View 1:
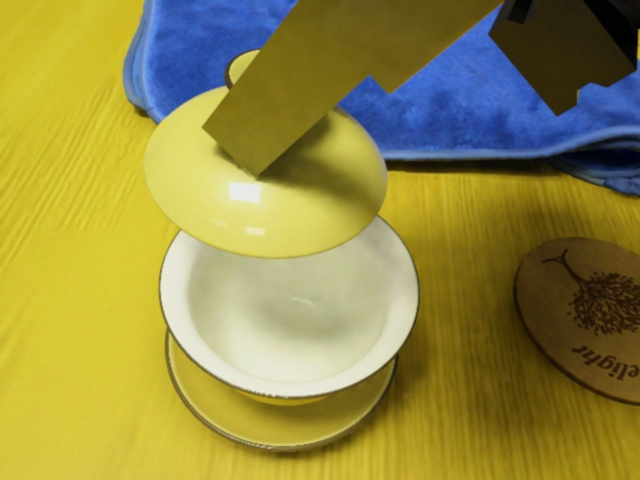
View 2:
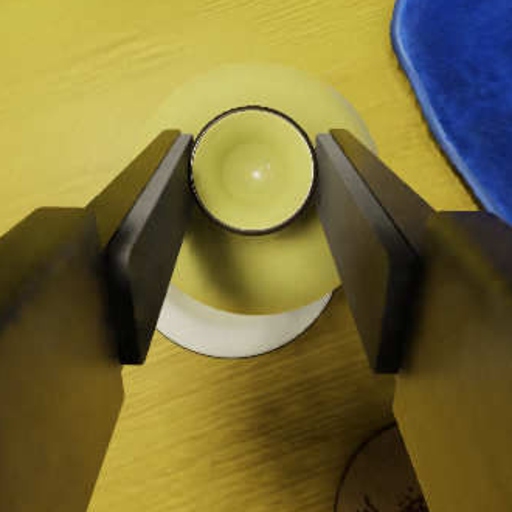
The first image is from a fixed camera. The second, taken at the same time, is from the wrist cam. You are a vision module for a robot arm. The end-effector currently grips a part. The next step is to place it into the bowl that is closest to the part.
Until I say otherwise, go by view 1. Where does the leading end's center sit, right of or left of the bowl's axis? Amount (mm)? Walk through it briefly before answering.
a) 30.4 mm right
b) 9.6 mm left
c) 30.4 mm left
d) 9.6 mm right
Leading end at (269, 164), bowl at (292, 273)
Gap along the axis ≈ 36.7 mm
Pushed straight in, it lands at (267, 238)
Its miss has a component of 26.8 px left
Scale that way ≈ 2.78 px/mm
Offset = 26.8 / 2.78 = 9.6 mm
So: b
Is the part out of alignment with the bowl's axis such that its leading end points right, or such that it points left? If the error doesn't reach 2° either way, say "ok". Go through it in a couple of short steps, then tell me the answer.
Leading end at (269, 164)
10 mm back along its center line: (271, 139)
If it were straight, that would be at (270, 139)
The difference has a component of 1.8 px right
At about 3.35 px/mm, that's 1.8 / 3.35 = 0.5 mm
Its back end leans asin(0.5 / 10) = 3° that way, so its leading end points left
So: Left
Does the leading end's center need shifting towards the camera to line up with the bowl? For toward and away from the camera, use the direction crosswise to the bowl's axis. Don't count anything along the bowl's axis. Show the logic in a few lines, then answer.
Leading end at (269, 164), bowl at (292, 273)
Gap along the axis ≈ 36.7 mm
Pushed straight in, it lands at (267, 238)
Its miss has a component of 33.9 px away from the camera
Scale that way ≈ 2.19 px/mm
Offset = 33.9 / 2.19 = 15.5 mm
So: Yes
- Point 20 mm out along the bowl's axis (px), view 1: (296, 237)
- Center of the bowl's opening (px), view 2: (229, 231)
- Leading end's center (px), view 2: (252, 180)
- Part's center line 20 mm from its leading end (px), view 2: (252, 174)
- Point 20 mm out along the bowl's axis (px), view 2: (224, 231)
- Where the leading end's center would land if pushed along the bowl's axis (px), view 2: (254, 192)
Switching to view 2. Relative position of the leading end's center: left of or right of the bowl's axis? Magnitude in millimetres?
10.2 mm right
